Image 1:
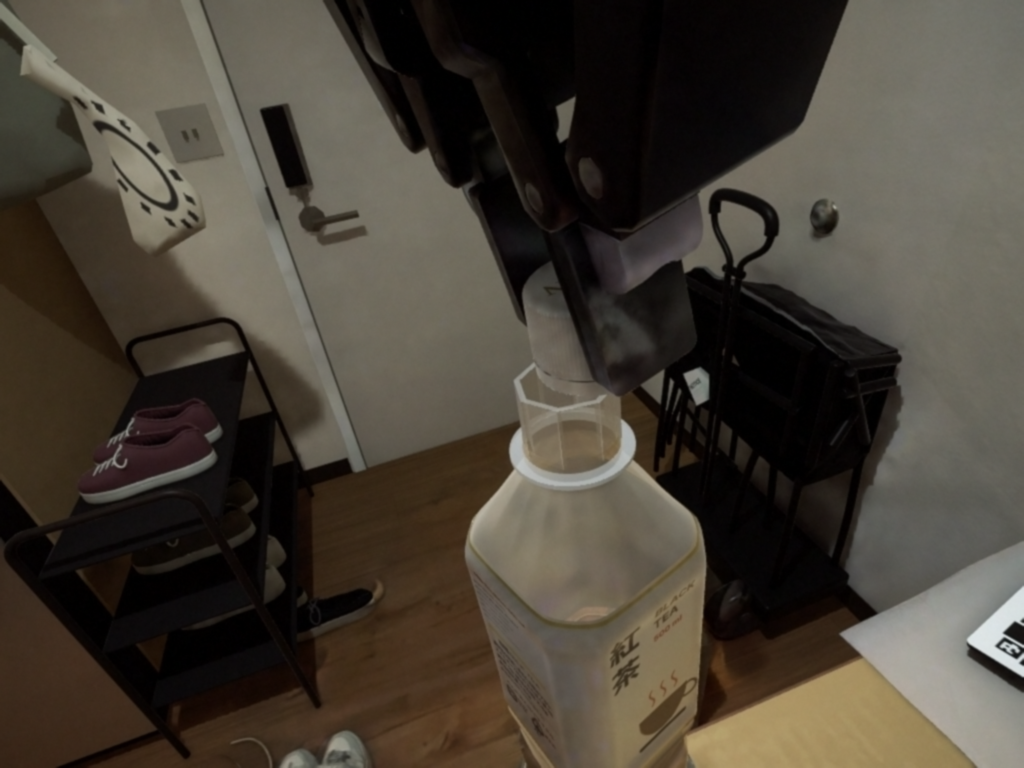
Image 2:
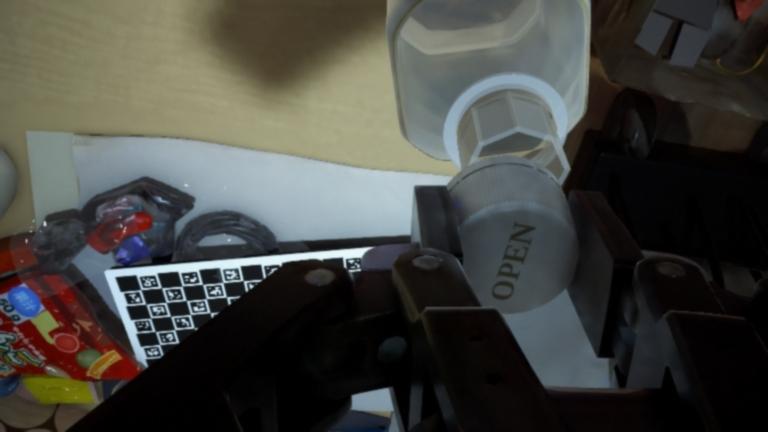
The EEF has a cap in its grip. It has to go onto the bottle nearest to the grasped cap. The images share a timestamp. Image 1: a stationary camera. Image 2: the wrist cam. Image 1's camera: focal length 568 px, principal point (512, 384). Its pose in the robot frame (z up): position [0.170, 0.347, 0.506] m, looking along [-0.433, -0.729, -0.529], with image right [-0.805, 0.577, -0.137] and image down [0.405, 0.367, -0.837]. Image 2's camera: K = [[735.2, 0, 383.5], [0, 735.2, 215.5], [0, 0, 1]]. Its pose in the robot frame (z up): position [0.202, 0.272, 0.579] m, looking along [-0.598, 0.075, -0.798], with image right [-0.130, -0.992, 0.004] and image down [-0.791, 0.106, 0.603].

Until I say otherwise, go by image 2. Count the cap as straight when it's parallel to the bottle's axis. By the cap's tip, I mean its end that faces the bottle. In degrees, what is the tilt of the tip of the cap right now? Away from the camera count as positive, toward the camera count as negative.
+6.8°

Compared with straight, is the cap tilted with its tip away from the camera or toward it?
It's tilted with its tip away from the camera.

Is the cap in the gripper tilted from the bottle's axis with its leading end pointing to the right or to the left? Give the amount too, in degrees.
Left, 1.3°

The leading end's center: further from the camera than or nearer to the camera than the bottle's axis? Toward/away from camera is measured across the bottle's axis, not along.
Further
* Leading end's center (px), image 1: (600, 355)
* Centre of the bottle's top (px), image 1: (564, 380)
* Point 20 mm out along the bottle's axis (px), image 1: (557, 305)
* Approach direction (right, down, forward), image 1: [0.14, 0.84, 0.53]
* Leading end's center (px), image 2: (500, 213)
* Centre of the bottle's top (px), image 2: (516, 172)
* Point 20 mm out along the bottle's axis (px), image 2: (530, 223)
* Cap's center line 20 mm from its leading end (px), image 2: (512, 259)
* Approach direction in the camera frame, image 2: [0.00, -0.60, 0.80]
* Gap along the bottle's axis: 5.5 mm
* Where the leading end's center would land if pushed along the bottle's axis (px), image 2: (497, 199)
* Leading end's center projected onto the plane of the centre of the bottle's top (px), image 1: (601, 375)

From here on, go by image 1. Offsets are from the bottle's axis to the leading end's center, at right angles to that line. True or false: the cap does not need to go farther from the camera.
True

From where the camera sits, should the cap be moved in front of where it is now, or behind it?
in front
